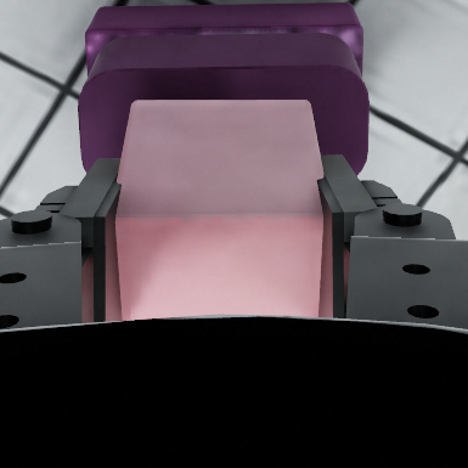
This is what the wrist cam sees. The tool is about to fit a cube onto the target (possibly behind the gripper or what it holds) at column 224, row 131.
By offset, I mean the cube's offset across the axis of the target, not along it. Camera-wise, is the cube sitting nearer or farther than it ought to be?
farther

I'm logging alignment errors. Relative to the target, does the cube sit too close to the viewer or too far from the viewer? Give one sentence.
It sits too far from the viewer.

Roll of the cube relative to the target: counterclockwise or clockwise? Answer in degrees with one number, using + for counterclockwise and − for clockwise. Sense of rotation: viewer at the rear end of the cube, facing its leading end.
-1

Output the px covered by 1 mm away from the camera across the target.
4.5

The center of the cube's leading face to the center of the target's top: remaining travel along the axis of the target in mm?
12.9 mm

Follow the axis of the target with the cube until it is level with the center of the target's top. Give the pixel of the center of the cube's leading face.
(222, 138)

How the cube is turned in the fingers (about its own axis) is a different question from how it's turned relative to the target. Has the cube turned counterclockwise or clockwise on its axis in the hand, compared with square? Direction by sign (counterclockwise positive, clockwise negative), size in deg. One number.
-1

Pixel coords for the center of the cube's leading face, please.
(221, 169)

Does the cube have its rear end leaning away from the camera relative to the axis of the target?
yes

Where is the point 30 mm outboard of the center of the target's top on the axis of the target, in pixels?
(222, 211)
